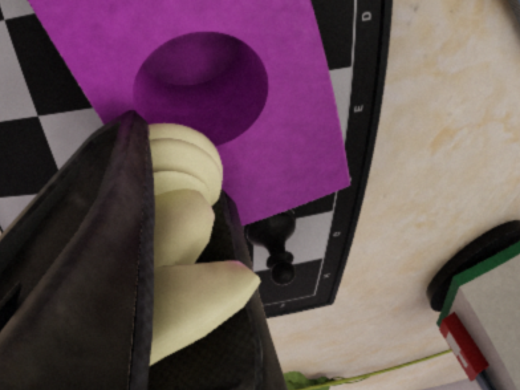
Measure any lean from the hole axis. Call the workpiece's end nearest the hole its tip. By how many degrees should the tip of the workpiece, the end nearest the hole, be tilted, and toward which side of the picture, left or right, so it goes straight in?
2° to the right
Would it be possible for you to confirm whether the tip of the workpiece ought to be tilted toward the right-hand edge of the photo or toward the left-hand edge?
It ought to be tilted toward the right-hand edge.
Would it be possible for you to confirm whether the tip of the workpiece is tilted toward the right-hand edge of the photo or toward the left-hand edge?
It is tilted toward the left-hand edge.
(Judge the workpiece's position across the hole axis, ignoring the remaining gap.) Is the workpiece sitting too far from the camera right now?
Yes
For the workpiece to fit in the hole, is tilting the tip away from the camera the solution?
No
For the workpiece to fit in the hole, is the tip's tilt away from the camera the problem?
Yes
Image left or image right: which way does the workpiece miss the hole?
Image left
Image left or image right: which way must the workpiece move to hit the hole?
Image right
